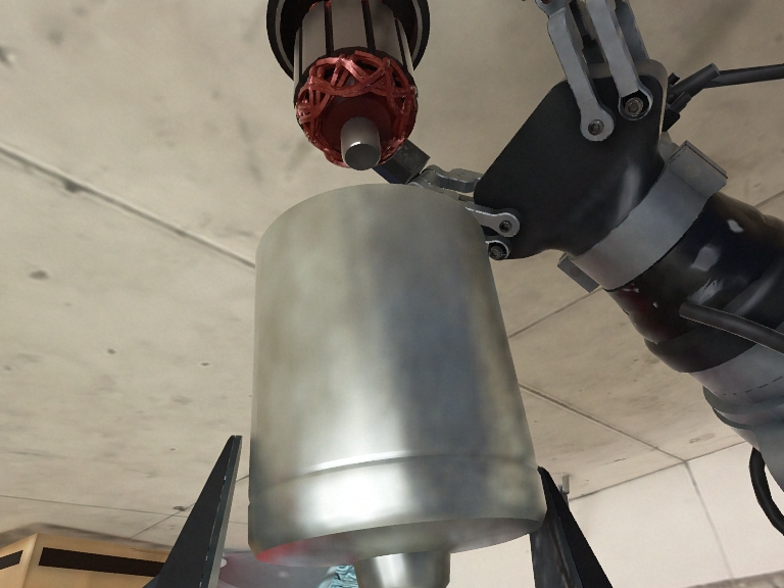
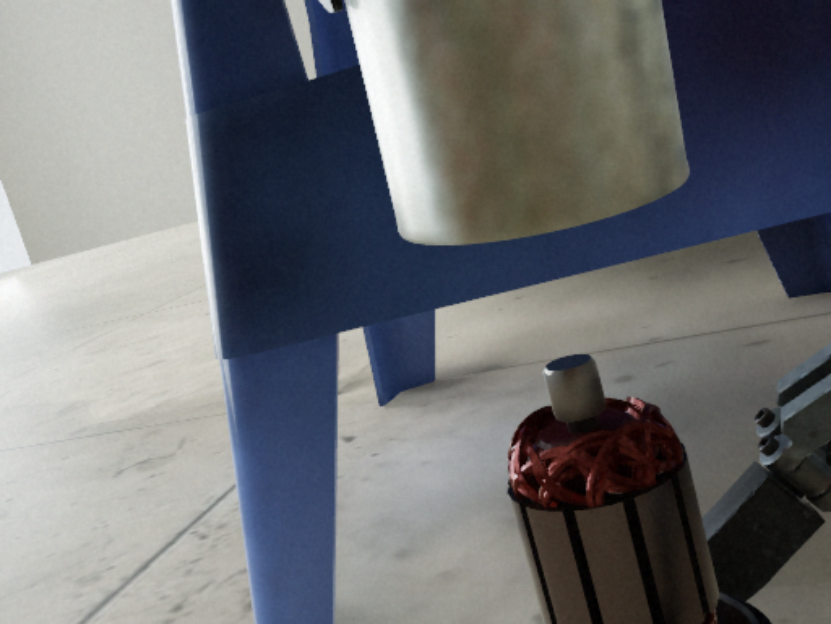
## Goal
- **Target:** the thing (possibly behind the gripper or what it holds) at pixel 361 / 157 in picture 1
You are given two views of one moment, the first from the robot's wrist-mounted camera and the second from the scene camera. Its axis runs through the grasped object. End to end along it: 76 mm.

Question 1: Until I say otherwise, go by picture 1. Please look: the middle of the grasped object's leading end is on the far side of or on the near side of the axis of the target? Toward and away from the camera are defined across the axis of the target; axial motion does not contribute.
far side
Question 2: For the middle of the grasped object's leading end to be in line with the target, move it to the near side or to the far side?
near side
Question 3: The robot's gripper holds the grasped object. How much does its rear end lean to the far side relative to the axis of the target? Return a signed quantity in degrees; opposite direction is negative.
+5
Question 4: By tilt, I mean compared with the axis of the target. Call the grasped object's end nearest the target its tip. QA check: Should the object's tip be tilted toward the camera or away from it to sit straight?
The tip should be tilted 5° away from the camera.
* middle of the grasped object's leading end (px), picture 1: [372, 261]
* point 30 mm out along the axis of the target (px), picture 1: [369, 232]
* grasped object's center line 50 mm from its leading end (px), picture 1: [391, 454]
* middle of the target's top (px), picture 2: [568, 362]
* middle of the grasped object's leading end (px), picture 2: [540, 200]
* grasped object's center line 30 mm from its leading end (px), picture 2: [511, 51]
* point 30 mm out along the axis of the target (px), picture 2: [533, 228]
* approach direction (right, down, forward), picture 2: [0.27, 0.94, 0.20]
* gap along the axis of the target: 0.0357 m
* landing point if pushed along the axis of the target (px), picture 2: [581, 364]
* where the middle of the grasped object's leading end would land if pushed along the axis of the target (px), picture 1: [363, 170]
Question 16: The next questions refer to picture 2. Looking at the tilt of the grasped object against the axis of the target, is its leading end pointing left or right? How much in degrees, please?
left, 3°
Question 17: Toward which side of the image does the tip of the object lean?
Left
